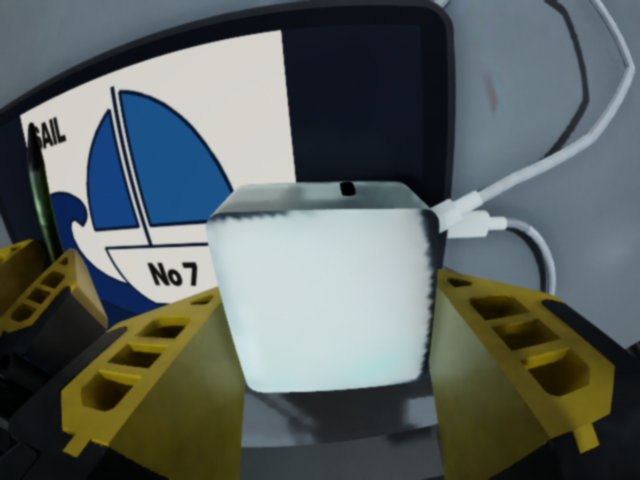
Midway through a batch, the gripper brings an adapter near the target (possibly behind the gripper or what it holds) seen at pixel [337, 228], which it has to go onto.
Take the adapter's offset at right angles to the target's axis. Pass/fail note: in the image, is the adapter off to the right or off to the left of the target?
Off to the left

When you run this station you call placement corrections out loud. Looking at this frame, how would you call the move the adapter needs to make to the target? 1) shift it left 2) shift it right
2

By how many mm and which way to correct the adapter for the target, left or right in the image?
2.7 mm right

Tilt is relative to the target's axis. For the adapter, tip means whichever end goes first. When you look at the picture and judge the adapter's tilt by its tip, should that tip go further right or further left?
The tip should go further right.

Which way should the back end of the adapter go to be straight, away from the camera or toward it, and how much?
Away from the camera, 4 degrees.

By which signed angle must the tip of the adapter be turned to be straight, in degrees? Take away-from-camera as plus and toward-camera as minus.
-4°

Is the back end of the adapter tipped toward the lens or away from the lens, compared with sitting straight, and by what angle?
Toward the lens, 4°
